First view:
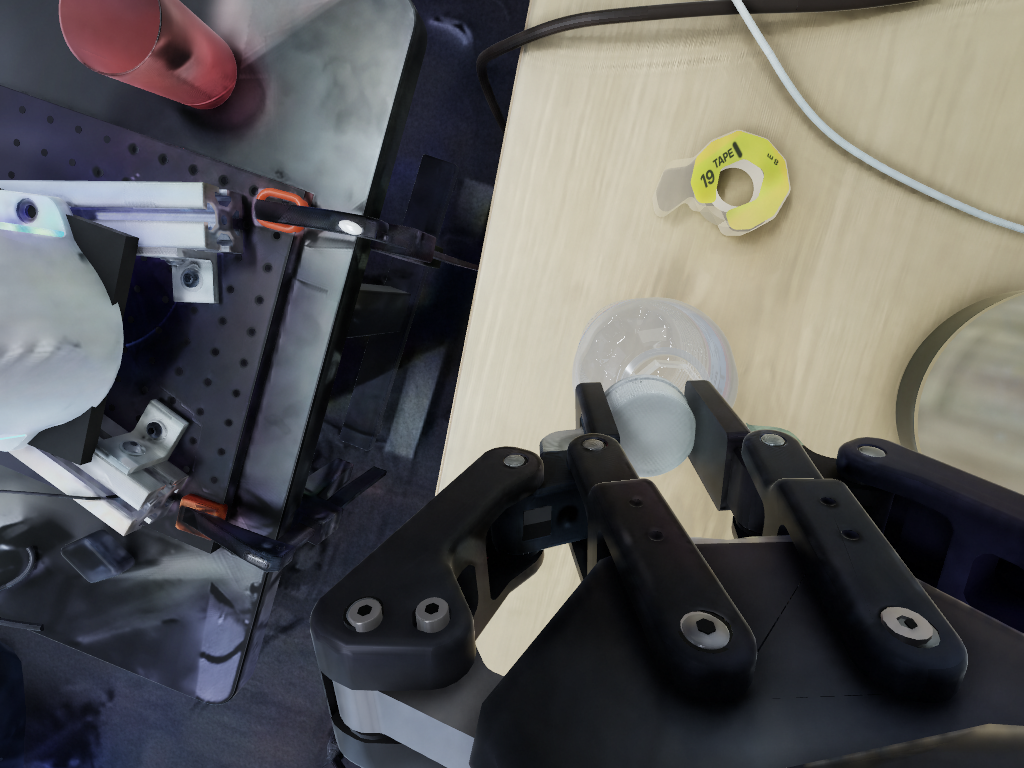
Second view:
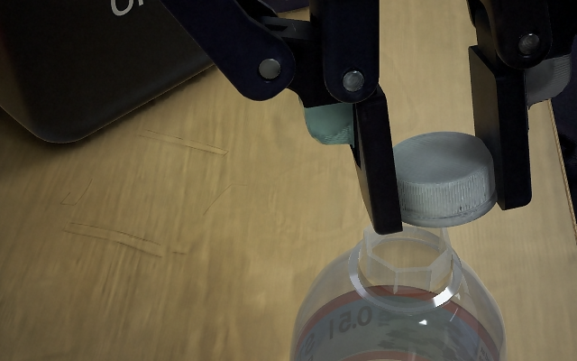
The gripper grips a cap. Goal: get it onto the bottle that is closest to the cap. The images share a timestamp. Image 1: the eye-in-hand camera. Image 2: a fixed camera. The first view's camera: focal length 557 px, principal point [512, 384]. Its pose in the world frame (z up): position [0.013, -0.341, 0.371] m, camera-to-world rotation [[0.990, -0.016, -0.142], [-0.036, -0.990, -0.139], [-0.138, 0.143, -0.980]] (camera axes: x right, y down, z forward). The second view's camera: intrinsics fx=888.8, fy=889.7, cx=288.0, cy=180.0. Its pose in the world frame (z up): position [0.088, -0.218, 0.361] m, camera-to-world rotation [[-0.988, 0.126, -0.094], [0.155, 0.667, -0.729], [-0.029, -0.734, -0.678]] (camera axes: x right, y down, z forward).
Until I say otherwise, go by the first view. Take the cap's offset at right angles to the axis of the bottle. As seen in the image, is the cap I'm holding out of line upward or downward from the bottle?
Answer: downward

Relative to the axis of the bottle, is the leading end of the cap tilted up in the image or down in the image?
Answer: Up

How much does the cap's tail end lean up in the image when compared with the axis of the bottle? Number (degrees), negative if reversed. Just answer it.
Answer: -13

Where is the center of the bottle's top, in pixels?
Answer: [668, 397]

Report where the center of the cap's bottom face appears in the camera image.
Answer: [640, 418]

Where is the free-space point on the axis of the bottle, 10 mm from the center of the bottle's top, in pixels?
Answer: [673, 403]

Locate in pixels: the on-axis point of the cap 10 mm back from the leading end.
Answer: [647, 433]

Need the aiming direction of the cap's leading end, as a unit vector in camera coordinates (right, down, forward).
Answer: [0.02, -0.37, 0.93]

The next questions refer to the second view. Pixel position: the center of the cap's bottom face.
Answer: [441, 197]

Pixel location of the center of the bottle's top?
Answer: [407, 239]

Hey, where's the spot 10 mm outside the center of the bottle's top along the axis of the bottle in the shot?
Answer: [409, 212]

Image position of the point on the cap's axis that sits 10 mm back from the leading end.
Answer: [437, 163]

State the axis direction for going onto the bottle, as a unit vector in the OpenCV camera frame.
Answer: [0.03, 0.73, 0.68]

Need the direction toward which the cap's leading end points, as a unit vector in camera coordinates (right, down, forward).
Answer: [0.17, 0.85, 0.49]

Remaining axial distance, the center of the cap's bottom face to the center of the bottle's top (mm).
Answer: 9 mm

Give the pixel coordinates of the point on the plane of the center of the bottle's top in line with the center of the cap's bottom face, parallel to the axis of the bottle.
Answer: [438, 222]

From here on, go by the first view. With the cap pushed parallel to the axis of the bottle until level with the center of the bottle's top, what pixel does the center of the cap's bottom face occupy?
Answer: [638, 412]
